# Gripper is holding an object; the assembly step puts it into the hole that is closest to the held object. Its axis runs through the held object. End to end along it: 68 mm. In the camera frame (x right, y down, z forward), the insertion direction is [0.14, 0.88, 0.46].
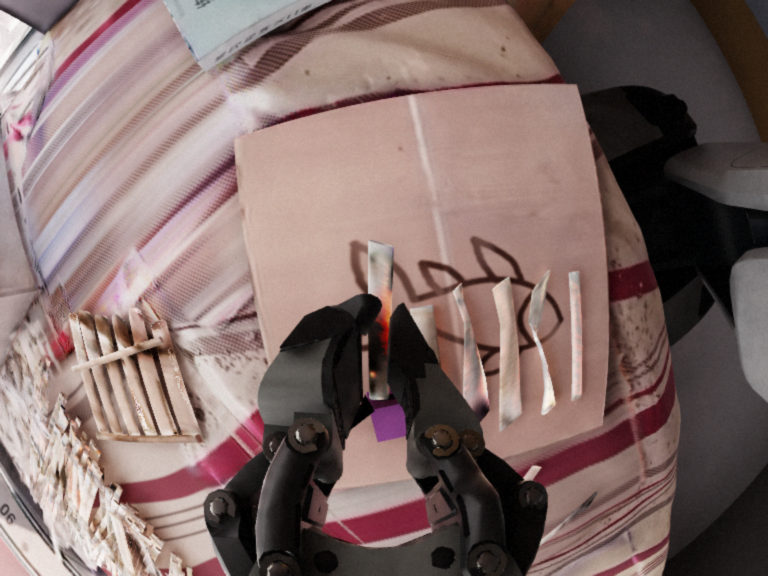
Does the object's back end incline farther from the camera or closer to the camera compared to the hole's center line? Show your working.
If it were straight, the object would be seen about 44° from end-on
It's seen about 49° from end-on
Its back end leans 49 - 44 = 5° farther from the camera, so its leading end points closer to the camera
=> farther

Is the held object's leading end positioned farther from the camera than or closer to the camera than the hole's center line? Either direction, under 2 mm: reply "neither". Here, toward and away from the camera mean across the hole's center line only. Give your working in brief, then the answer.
Leading end at (379, 398), hole at (388, 397)
Gap along the axis ≈ 1.8 mm
Pushed straight in, it lands at (379, 401)
Its miss has a component of 2.5 px closer to the camera
Scale that way ≈ 1.65 px/mm
Offset = 2.5 / 1.65 = 1.5 mm
=> neither

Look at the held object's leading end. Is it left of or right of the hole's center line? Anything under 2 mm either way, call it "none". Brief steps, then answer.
Leading end at (379, 398), hole at (388, 397)
Gap along the axis ≈ 1.8 mm
Pushed straight in, it lands at (379, 401)
Its miss has a component of 9.6 px left
Scale that way ≈ 2.33 px/mm
Offset = 9.6 / 2.33 = 4.1 mm
=> left
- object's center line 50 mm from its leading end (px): (381, 290)
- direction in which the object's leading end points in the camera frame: [-0.02, 0.92, 0.38]
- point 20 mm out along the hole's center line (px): (382, 362)
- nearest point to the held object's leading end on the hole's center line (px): (388, 394)
